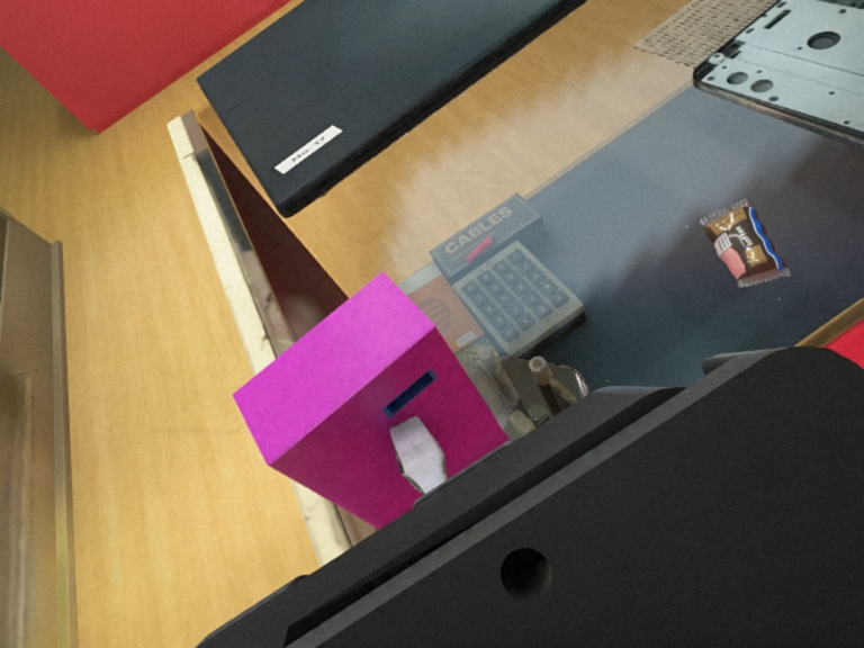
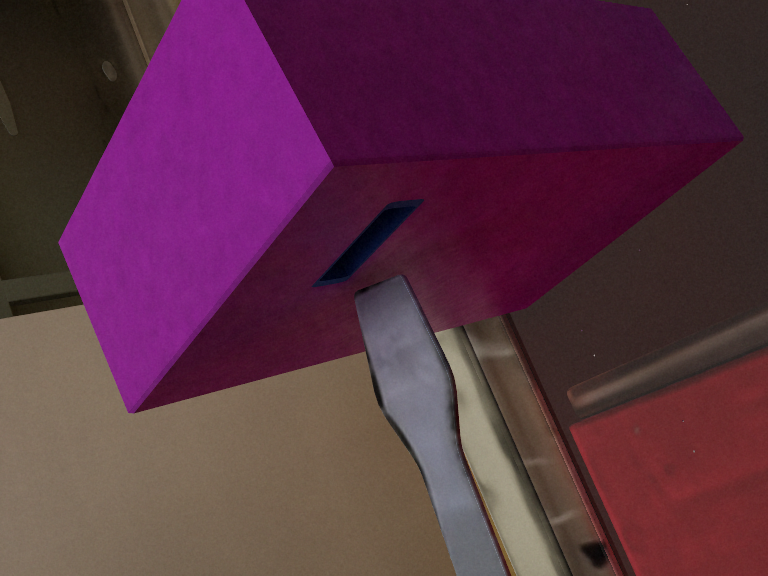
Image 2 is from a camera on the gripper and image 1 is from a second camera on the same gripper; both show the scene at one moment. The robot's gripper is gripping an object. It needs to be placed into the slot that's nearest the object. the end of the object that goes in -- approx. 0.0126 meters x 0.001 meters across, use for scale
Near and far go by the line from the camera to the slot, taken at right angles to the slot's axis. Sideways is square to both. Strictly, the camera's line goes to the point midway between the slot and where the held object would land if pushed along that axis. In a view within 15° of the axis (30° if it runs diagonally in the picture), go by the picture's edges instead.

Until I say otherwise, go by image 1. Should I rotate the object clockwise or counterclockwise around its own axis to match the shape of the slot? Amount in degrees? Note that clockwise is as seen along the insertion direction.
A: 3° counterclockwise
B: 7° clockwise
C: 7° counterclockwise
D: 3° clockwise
C
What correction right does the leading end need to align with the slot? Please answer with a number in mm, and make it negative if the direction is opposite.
7.3
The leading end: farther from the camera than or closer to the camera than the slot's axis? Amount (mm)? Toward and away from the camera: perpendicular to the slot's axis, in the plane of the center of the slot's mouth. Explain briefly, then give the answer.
Image 1: leading end at (402, 421), slot at (410, 393)
Image 2: leading end at (376, 279), slot at (365, 245)
Let g be the gap along the axis, d the offset away from image 1's camera, and s the offset to the right in image 1
s ≈ -7.3 mm
In image 1 it looks 5.2 mm out along the axis: 0.82 g + 0.58 d + 0.01 s = 5.2
In image 2 it looks -1.1 mm across the axis (right is positive): 0.66 d + 0.75 s = -1.1
Solving: g = 1.7 mm, d = 6.6 mm
Final answer: Farther, 6.6 mm
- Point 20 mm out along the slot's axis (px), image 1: (445, 436)
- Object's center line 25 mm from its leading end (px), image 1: (434, 484)
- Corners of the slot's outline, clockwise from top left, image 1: (385, 407), (427, 371), (434, 379), (392, 414)
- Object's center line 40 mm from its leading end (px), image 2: (477, 556)
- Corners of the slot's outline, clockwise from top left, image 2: (385, 209), (417, 205), (348, 276), (317, 282)
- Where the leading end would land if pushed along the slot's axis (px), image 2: (370, 269)
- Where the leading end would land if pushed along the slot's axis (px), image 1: (399, 417)
